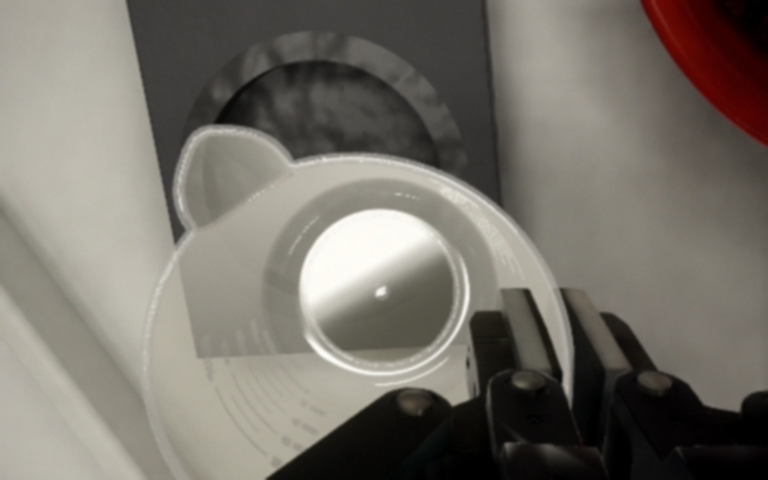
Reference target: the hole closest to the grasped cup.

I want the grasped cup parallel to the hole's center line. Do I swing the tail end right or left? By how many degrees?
5° left
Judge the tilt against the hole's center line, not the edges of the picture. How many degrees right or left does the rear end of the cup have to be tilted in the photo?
5° left.
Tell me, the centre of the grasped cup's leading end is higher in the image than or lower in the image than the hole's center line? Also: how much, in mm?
30 mm lower
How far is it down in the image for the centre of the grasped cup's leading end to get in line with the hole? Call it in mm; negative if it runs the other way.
-30
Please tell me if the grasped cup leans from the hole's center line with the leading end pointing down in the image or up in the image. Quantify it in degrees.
10° down
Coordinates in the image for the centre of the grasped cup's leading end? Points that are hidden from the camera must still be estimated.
[381, 291]
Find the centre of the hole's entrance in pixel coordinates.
[319, 185]
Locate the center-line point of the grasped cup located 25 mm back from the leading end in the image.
[375, 308]
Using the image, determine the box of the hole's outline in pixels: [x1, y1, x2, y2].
[202, 61, 441, 300]
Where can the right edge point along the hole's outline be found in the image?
[442, 189]
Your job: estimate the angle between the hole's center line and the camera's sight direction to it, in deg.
18
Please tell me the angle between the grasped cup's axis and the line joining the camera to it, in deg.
11
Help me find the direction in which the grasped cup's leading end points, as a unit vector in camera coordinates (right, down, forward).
[0.06, -0.11, 0.99]
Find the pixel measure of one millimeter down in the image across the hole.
3.3
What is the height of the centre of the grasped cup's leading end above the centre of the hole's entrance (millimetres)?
7
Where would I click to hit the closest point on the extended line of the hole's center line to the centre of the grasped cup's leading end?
[314, 190]
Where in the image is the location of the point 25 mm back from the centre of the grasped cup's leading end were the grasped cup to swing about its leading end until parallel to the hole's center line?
[366, 322]
